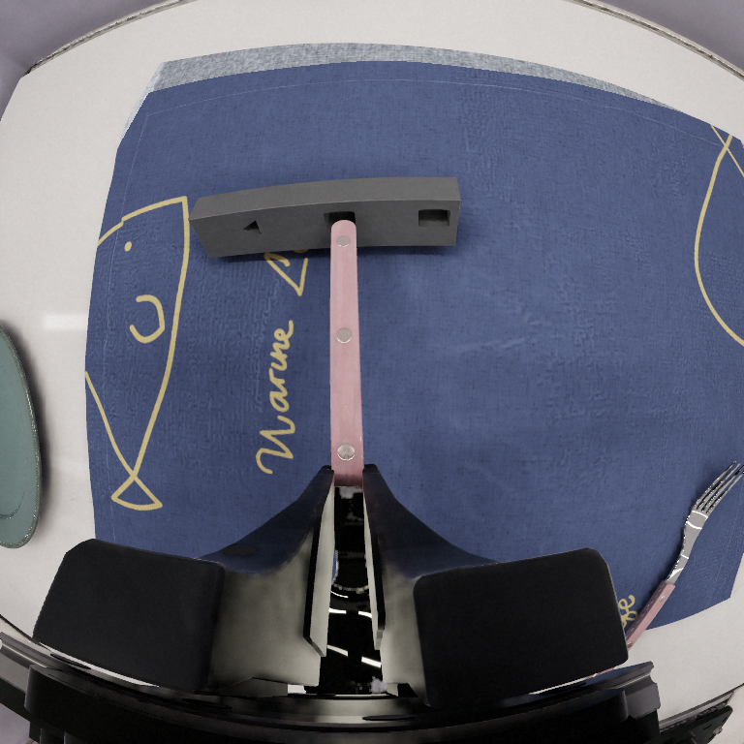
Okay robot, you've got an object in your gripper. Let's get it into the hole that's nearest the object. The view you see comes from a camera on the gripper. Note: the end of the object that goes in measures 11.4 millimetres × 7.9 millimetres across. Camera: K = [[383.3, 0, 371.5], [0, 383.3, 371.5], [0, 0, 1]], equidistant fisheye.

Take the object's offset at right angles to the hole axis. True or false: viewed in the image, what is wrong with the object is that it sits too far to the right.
True

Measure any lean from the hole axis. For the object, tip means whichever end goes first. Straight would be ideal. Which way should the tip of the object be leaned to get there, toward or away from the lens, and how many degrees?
Away from the lens, 7°

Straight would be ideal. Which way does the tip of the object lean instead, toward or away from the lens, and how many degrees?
Toward the lens, 7°

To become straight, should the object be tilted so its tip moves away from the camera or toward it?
It should be tilted so its tip moves away from the camera.

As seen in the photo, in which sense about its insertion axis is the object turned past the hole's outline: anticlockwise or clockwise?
clockwise

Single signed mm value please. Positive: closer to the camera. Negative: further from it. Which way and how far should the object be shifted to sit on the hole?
-6

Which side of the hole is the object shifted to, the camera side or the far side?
The camera side, 6 mm.

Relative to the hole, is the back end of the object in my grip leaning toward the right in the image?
Yes

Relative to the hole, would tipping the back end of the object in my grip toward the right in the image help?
No

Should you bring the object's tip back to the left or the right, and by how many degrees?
The right, 6°
